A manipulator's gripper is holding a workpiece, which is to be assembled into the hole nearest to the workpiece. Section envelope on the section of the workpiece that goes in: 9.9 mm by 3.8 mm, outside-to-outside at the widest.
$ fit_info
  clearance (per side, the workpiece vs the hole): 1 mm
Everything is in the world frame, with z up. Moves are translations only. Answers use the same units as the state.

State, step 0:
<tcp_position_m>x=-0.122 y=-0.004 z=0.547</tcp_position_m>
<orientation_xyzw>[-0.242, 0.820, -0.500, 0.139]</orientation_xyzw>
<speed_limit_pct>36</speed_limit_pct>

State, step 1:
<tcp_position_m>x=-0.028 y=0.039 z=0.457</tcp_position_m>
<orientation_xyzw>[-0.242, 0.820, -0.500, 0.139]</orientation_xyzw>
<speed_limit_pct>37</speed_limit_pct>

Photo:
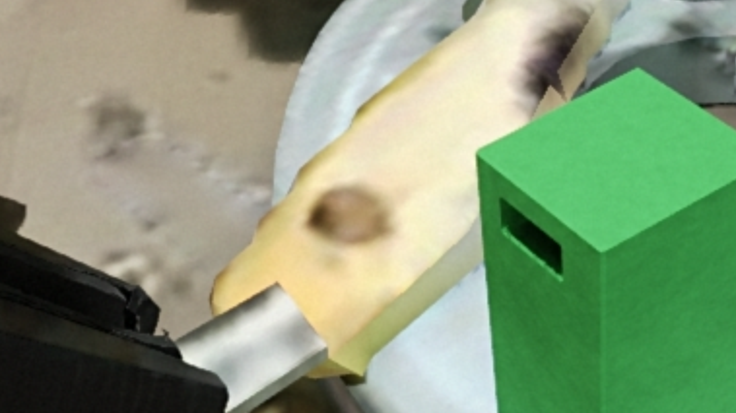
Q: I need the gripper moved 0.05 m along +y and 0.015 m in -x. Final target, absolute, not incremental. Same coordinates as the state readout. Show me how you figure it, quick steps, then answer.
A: Now at x=-0.028 y=0.039 z=0.457
Move by x=-0.015 y=0.050 z=0.000
x: -0.028 - 0.015 = -0.043
y: 0.039 + 0.050 = 0.089
z: 0.457 + 0.000 = 0.457
=> x=-0.043 y=0.089 z=0.457
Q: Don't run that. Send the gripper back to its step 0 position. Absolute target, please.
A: x=-0.122 y=-0.004 z=0.547
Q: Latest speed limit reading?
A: 37%
